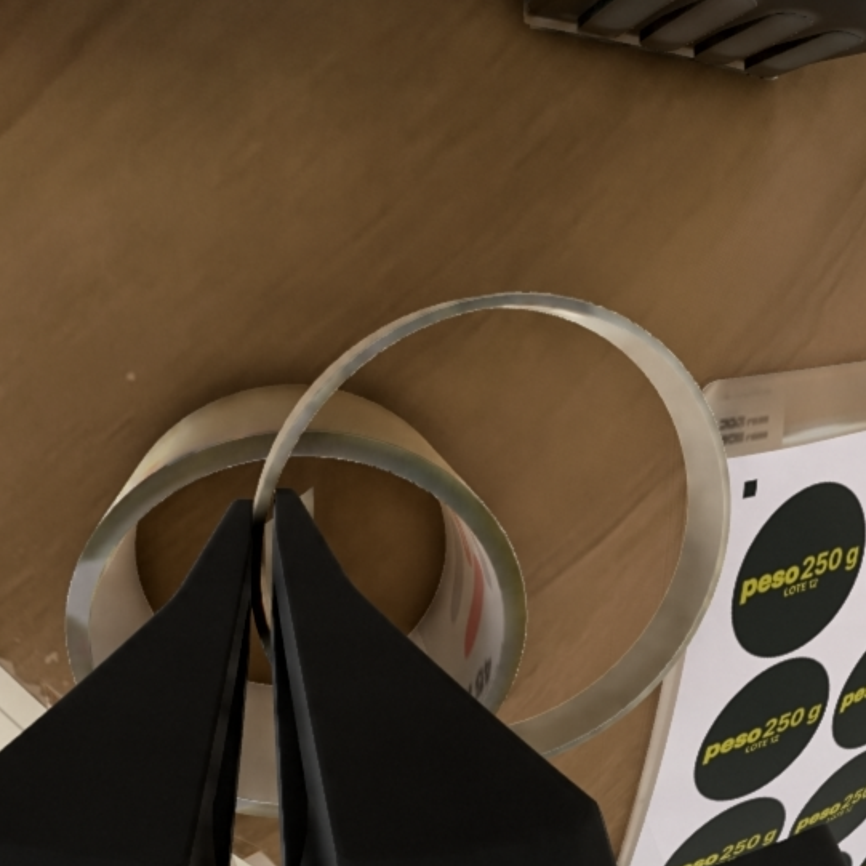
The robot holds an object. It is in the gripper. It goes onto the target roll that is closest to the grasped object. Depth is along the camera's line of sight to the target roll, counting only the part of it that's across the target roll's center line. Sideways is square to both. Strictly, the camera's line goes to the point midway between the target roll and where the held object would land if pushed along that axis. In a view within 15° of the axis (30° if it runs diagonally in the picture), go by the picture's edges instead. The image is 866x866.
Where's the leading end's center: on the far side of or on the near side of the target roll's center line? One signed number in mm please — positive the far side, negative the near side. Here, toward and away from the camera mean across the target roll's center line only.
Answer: -12
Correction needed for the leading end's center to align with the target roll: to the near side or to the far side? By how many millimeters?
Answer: far side, 12 mm
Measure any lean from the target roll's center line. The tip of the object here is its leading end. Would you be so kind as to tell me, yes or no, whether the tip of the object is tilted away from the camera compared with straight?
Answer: Yes
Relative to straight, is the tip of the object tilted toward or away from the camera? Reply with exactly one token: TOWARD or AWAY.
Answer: AWAY
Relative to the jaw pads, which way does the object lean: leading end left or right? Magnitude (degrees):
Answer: right, 1°
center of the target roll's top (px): [298, 654]
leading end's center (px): [493, 536]
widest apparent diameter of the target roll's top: 464 px
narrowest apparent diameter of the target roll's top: 389 px
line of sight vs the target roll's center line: 31°
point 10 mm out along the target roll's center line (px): [300, 682]
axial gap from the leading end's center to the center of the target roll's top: 6 mm
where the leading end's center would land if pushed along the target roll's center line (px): [484, 526]
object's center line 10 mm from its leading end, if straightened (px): [511, 557]
